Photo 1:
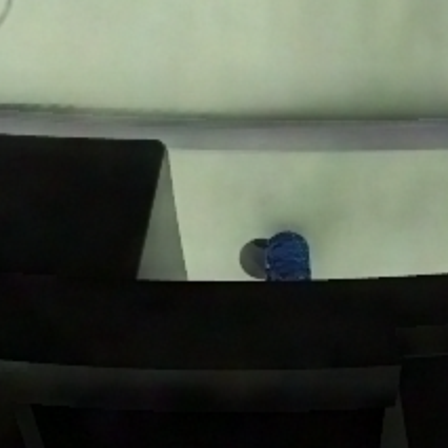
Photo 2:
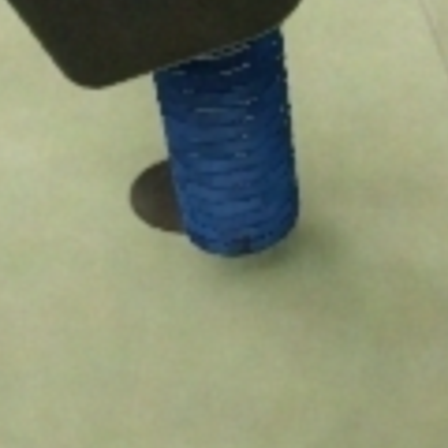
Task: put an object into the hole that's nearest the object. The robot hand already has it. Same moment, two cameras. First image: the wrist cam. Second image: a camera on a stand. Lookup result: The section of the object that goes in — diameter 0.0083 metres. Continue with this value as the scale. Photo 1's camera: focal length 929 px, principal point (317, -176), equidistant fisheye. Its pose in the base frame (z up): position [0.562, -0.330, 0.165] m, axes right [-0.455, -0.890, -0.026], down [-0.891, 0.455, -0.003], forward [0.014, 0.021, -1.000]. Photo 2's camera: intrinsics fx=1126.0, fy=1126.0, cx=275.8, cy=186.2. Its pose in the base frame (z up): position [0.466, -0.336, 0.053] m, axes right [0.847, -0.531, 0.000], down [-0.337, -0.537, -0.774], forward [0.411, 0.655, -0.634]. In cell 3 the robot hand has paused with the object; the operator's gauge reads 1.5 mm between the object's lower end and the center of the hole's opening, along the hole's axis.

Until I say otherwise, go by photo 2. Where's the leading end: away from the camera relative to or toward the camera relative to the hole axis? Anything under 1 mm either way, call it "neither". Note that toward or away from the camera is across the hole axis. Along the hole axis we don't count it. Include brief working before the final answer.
Photo 2: leading end at (241, 214), hole at (191, 191)
Photo 1: leading end at (286, 248), hole at (262, 259)
Let g be the gap along the axis, d the offset away from photo 2's camera, and s the offset to the right in photo 2
s ≈ 3.4 mm
In photo 2 it looks -1.8 mm out along the axis: 0.77 g + 0.64 d - 0.02 s = -1.8
In photo 1 it looks 4.0 mm across the axis (right is positive): -0.99 d - 0.16 s = 4.0
Solving: g = 1.6 mm, d = -4.6 mm
Answer: toward
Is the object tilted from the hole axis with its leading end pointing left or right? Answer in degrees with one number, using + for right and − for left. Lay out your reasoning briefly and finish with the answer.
Leading end at (241, 214)
10 mm back along its center line: (224, 105)
If it were straight, that would be at (238, 96)
The difference has a component of 14.6 px left
At about 15.68 px/mm, that's 14.6 / 15.68 = 0.9 mm
Its rear end leans asin(0.9 / 10) = 5° that way, so its leading end points right
Answer: 5
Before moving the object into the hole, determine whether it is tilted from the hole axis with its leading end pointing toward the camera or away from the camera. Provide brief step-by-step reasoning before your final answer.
Leading end at (241, 214)
10 mm back along its center line: (224, 105)
If it were straight, that would be at (238, 96)
The difference has a component of 7.2 px toward the camera
At about 9.01 px/mm, that's 7.2 / 9.01 = 0.8 mm
Its rear end leans asin(0.8 / 10) = 5° that way, so its leading end points away from the camera
Answer: away
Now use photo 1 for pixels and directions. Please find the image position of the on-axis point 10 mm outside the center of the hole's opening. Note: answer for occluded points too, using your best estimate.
(258, 283)
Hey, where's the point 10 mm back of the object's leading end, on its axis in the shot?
(287, 276)
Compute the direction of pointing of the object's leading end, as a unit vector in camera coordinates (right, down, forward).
[-0.05, -0.09, 0.99]
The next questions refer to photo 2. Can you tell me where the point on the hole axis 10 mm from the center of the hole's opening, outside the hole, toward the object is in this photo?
(184, 77)
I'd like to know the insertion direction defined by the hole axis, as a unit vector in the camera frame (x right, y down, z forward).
[0.00, 0.77, 0.63]
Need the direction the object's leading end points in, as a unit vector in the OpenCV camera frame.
[0.09, 0.71, 0.70]
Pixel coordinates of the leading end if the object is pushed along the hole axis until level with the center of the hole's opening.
(241, 230)
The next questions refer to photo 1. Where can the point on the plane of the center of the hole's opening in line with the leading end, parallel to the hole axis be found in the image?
(287, 244)
